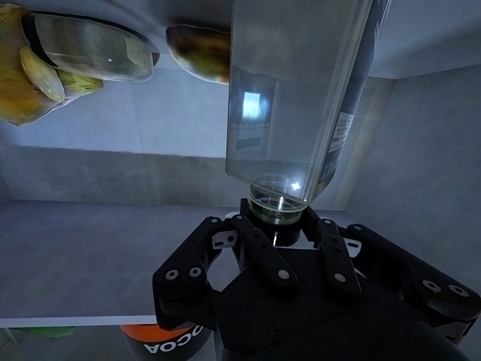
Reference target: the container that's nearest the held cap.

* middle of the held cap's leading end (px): (273, 212)

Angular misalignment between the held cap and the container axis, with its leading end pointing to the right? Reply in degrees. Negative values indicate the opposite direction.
-1
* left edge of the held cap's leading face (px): (246, 206)

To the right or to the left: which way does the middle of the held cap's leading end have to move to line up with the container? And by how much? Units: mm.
left, 0.2 mm
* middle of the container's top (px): (274, 209)
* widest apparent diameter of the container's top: 52 px
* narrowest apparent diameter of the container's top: 27 px

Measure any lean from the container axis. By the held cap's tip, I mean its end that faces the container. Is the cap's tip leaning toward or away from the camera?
It's leaning away from the camera.

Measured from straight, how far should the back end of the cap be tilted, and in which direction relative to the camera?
5°, away from the camera
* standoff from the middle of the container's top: 3.6 mm
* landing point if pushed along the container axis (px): (274, 209)
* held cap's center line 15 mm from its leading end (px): (271, 225)
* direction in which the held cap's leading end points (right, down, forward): [0.08, -0.95, -0.31]
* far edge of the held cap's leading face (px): (276, 201)
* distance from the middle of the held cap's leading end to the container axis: 0.2 mm
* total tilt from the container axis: 5 degrees
